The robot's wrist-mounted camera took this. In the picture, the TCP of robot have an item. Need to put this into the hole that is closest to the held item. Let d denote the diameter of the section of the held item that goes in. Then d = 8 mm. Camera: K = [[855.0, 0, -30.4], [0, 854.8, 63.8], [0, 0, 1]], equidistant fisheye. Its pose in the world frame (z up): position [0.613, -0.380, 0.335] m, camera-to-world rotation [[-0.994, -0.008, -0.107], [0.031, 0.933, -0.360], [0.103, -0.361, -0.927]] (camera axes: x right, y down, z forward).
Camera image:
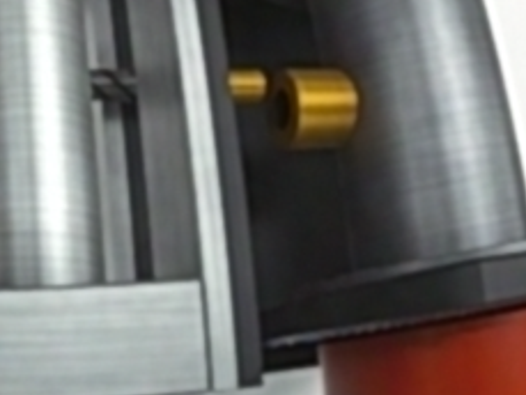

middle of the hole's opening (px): [282, 109]
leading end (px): [260, 86]
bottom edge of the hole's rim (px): [282, 128]
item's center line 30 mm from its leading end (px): [151, 85]
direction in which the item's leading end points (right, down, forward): [0.99, 0.01, 0.10]
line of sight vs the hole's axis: 63 deg
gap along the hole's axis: 4.2 mm
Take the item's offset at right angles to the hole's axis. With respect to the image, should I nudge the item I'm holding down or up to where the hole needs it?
down
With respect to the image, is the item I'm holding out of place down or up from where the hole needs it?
up
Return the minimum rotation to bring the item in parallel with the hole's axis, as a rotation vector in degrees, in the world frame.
[0, 0, 0]
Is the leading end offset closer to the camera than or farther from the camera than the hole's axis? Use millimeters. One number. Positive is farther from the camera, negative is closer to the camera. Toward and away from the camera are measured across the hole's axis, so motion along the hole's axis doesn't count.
4.3
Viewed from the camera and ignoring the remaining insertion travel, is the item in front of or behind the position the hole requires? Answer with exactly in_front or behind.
behind
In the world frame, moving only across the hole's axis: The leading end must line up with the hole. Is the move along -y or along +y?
+y
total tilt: 1 deg
